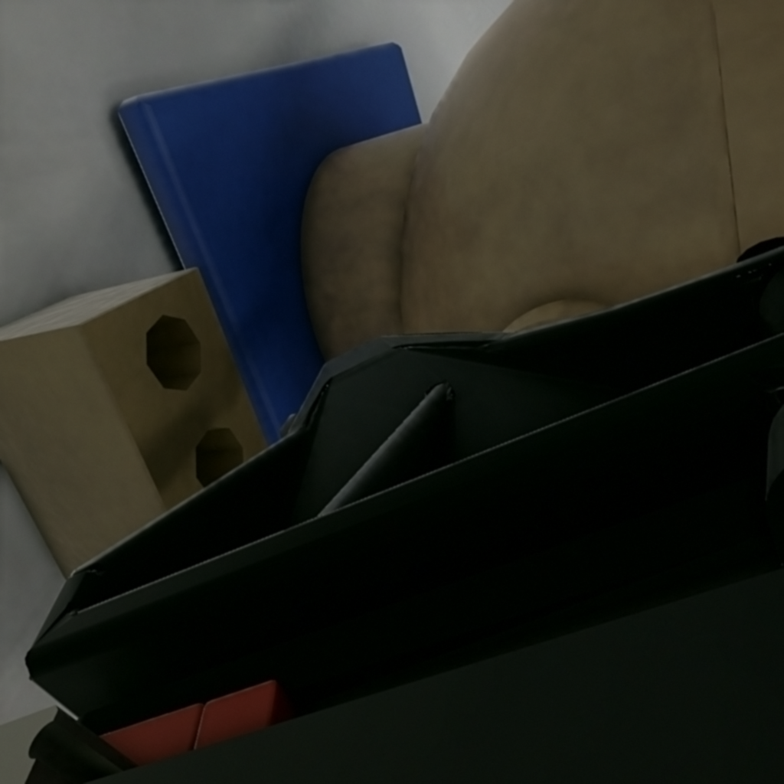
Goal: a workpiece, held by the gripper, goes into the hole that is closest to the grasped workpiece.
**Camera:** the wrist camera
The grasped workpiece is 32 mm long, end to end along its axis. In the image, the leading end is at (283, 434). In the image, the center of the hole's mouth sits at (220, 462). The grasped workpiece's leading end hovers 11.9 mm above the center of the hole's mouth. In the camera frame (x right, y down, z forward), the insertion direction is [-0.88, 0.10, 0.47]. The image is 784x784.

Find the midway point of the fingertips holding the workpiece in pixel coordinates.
(426, 368)
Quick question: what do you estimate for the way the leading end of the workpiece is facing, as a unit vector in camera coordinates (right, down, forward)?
[-0.83, 0.27, 0.48]
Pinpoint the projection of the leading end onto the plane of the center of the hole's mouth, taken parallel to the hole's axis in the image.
(233, 438)
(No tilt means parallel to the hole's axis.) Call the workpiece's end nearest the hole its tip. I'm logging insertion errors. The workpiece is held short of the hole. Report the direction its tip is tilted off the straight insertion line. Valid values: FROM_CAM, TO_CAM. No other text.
FROM_CAM
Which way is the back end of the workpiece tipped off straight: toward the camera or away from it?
The back end is tipped toward the camera.
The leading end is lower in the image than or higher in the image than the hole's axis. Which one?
Higher
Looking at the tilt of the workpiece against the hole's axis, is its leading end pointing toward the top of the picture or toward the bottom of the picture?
Down
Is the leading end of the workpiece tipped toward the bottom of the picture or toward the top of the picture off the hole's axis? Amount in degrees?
10° down
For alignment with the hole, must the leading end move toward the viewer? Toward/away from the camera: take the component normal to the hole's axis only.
Yes
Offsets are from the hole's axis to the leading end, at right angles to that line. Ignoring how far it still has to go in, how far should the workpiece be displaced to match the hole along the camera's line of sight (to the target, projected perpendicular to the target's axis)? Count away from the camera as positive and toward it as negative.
-4.1 mm
